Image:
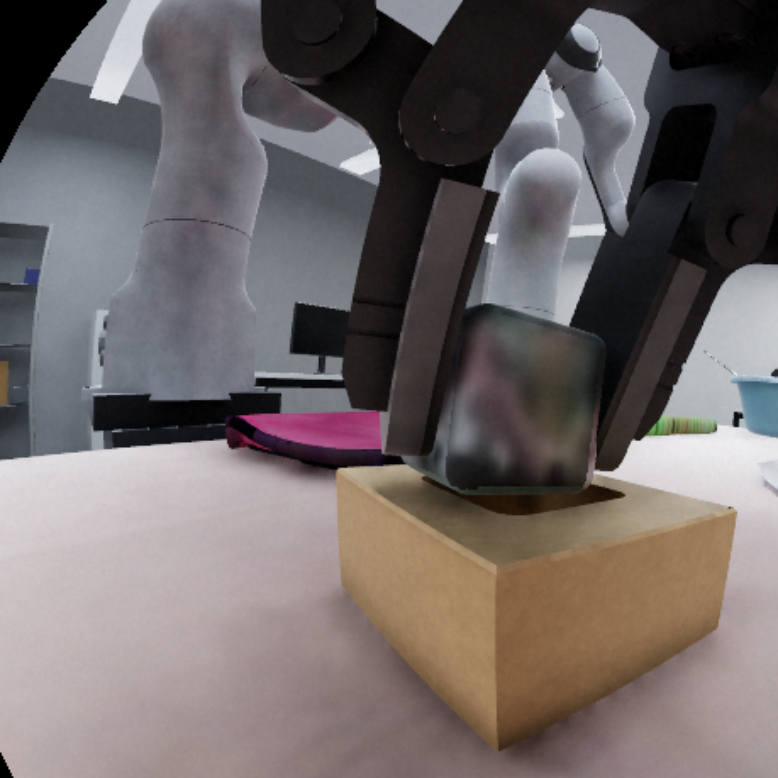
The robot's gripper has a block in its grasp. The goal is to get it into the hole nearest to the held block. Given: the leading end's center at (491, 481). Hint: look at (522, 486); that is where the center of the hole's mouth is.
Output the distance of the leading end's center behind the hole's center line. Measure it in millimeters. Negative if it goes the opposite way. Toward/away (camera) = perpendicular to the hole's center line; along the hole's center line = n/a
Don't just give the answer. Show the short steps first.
Leading end at (491, 481), hole at (522, 486)
Gap along the axis ≈ 1.2 mm
Pushed straight in, it lands at (490, 488)
Its miss has a component of 4.5 px toward the viewer
Scale that way ≈ 1.27 px/mm
Offset = 4.5 / 1.27 = 3.5 mm
So: -3.5
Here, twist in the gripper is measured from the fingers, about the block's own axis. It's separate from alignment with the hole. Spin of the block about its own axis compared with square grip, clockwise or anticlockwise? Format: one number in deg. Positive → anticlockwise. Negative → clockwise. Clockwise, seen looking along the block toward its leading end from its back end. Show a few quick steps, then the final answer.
Across its leading end, its midline runs from (420, 479) to (551, 482)
Square in the fingers, that would run from (416, 476) to (558, 485)
So it's rolled about 11° anticlockwise
So: +11
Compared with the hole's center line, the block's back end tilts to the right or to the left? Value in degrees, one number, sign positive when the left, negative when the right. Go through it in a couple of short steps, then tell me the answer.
Leading end at (491, 481)
20 mm back along its center line: (507, 356)
If it were straight, that would be at (500, 355)
The difference has a component of 6.6 px to the right
At about 6.27 px/mm, that's 6.6 / 6.27 = 1.1 mm
Its back end leans asin(1.1 / 20) = 3° that way, so its leading end points to the left
So: -3
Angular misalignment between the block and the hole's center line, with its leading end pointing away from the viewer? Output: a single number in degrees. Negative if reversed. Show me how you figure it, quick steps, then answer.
If it were straight, the block would be seen about 79° from end-on
It's seen about 81° from end-on
Its back end leans 81 - 79 = 2° away from the viewer, so its leading end points toward the viewer
So: -2
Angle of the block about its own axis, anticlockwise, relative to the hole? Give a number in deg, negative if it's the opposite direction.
-5
